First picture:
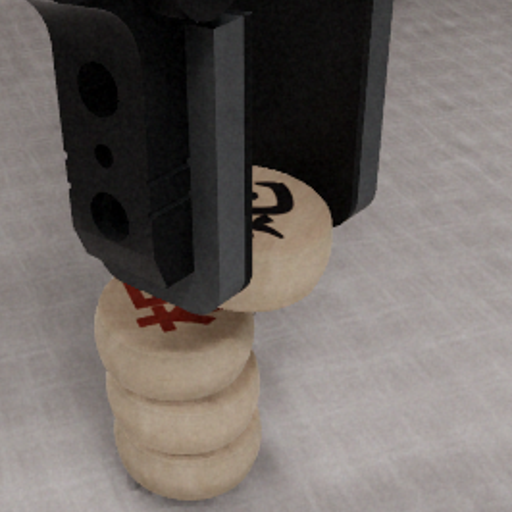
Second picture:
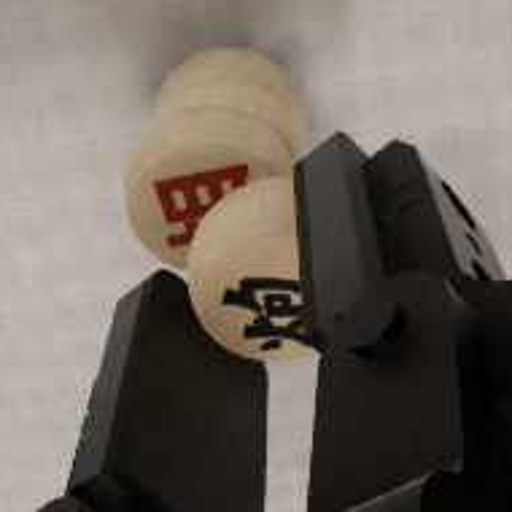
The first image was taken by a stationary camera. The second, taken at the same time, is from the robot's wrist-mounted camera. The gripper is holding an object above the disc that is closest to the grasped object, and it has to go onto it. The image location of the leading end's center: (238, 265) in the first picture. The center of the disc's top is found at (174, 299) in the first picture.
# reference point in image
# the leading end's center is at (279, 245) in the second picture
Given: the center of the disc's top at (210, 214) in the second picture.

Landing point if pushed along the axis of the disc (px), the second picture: (277, 217)
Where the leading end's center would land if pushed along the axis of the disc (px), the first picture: (235, 298)

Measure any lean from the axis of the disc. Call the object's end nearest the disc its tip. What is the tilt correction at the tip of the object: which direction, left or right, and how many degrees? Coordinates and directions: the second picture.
Right, 4°

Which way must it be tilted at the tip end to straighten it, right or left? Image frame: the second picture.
right
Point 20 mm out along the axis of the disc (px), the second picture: (207, 312)
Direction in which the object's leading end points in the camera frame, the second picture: [-0.07, -0.61, 0.79]
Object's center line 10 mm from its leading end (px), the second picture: (288, 296)

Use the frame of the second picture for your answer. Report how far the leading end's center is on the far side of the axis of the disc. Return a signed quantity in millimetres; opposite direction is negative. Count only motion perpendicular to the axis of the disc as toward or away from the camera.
0.9

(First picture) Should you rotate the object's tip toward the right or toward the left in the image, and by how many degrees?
Toward the right, 4°

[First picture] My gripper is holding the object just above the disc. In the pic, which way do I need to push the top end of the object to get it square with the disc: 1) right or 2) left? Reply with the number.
2
